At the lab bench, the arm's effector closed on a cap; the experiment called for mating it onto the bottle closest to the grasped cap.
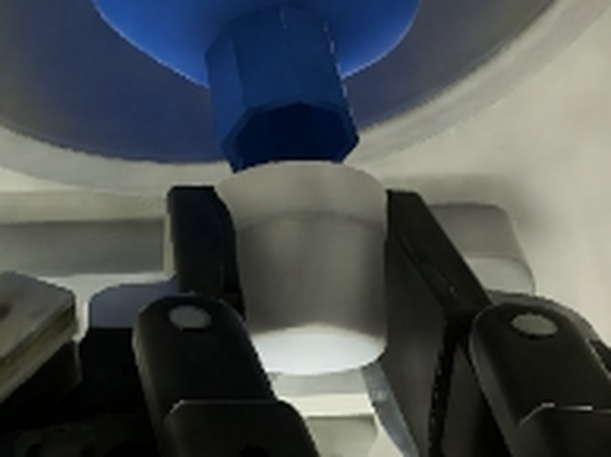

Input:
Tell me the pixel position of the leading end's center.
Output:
(296, 198)

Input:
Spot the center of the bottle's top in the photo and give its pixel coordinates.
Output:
(290, 143)

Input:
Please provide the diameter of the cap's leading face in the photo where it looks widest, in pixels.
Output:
177 px

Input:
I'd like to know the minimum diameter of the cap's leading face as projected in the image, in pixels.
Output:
72 px

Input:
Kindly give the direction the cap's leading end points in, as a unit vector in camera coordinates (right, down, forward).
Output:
[0.03, -0.86, 0.51]

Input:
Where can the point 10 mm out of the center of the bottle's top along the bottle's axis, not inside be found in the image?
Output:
(302, 198)

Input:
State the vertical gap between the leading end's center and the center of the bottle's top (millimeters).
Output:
3.9 mm

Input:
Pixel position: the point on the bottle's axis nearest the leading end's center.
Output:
(294, 164)

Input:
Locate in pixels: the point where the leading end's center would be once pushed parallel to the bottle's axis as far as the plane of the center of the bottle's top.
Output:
(291, 177)

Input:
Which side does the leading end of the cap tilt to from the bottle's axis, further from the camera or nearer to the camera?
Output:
Nearer

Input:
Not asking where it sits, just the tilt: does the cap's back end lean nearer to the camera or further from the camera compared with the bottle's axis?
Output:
Further

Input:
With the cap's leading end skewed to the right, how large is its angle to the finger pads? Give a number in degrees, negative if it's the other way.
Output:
1

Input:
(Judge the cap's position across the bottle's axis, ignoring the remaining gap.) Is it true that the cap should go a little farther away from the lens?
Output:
No

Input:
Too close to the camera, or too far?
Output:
Too far.

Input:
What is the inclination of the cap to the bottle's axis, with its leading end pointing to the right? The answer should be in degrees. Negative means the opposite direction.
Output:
9

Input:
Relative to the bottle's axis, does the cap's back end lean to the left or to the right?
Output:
Left
